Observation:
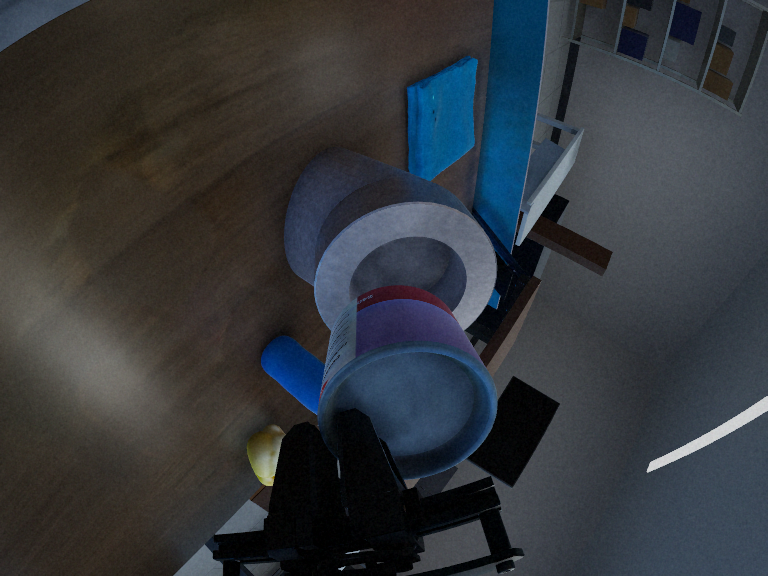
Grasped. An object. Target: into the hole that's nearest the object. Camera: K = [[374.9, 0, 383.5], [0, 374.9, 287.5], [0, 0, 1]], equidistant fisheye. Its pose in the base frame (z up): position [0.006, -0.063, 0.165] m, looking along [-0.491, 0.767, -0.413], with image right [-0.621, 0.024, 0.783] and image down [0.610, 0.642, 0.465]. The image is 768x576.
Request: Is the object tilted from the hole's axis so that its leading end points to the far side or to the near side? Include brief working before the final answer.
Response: If it were straight, the object would be seen about 46° from end-on
It's seen about 31° from end-on
Its back end leans 46 - 31 = 15° to the near side, so its leading end points to the far side
So: far side
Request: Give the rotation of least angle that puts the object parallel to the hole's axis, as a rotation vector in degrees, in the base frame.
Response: [-11, -3, 10]
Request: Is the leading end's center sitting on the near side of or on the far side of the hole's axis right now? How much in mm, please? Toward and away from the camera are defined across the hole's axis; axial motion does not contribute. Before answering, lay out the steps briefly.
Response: Leading end at x=395, y=345, hole at x=409, y=289
Gap along the axis ≈ 35.0 mm
Pushed straight in, it lands at x=385, y=301
Its miss has a component of 4.7 px to the far side
Scale that way ≈ 1.42 px/mm
Offset = 4.7 / 1.42 = 3.3 mm
So: far side, 3.3 mm
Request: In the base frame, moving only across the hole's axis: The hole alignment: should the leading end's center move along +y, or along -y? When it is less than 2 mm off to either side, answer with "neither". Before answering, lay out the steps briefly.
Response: Move right ≈ 14.6 mm, along [-0.75, -0.17, 0.64]
Move to the far side ≈ -3.3 mm, along [0.03, 0.96, 0.29]
y: 14.6 × -0.17 + -3.3 × 0.96 = -5.6 mm
So: -y
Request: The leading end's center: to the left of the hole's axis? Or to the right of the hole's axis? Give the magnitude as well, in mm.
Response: left, 14.6 mm
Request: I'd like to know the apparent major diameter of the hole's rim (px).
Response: 120 px
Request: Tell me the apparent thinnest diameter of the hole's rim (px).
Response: 94 px
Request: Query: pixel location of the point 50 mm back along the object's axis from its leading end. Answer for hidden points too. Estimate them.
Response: x=408, y=413
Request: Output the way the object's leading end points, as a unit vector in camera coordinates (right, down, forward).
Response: [-0.07, -0.37, 0.93]
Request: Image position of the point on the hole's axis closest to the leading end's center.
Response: x=423, y=333
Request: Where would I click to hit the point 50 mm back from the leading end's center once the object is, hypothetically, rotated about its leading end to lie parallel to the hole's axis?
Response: x=415, y=433
